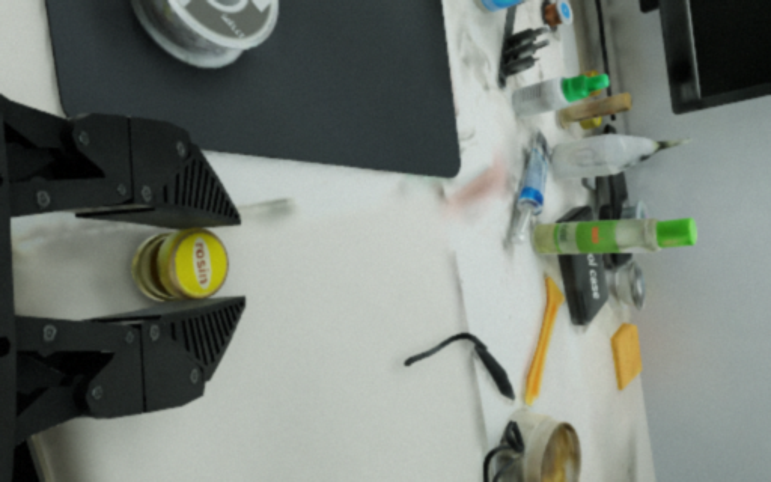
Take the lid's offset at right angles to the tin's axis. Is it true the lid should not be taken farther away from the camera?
Yes
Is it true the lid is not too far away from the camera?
No
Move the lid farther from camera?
No
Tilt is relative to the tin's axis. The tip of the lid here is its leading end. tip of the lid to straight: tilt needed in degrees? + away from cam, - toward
+13.5°
